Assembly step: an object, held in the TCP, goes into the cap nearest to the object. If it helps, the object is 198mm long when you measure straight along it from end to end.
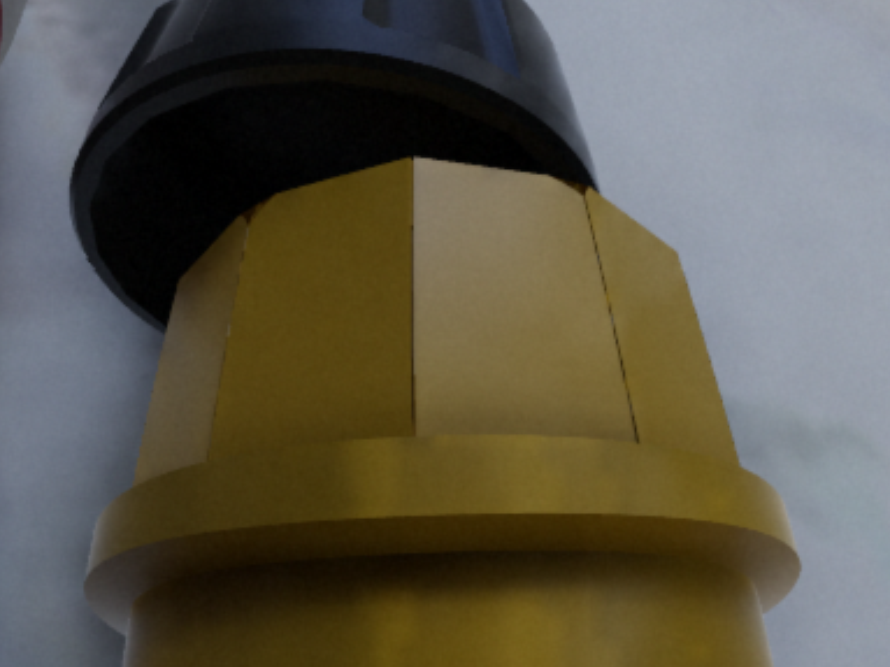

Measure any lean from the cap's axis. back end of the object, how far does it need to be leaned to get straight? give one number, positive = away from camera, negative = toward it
+6°
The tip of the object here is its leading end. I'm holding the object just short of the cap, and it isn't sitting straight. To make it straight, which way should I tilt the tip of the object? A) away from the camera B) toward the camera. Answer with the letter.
B
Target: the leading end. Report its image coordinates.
(434, 354)
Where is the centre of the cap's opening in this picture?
(332, 267)
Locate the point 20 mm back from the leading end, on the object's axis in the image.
(441, 570)
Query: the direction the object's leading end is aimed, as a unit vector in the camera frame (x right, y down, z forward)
[-0.05, -0.66, 0.75]
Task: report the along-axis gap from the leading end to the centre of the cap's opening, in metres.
0.0093 m
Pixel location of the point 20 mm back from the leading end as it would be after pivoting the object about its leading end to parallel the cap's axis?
(438, 577)
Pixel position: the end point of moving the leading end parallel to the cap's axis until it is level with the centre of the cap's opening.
(433, 268)
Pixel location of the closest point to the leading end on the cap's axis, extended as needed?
(325, 353)
